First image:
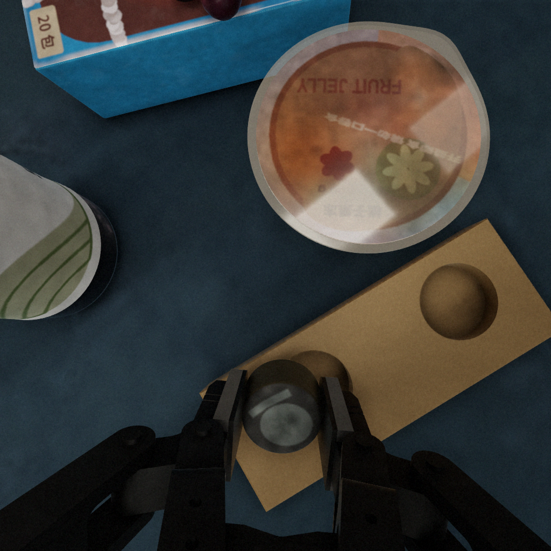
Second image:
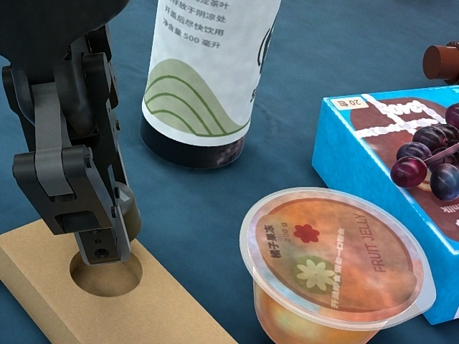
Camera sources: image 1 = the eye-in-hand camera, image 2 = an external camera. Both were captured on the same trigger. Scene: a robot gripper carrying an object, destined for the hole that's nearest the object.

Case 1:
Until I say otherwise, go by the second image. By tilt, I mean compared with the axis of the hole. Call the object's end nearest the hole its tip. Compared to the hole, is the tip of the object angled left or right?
Right.
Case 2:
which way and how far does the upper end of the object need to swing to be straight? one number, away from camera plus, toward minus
+3°
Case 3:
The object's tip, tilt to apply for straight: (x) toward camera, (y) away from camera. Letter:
x
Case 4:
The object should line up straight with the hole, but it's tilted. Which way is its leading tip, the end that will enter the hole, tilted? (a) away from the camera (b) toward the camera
a
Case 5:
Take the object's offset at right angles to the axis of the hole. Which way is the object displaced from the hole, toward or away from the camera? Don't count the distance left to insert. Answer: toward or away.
away
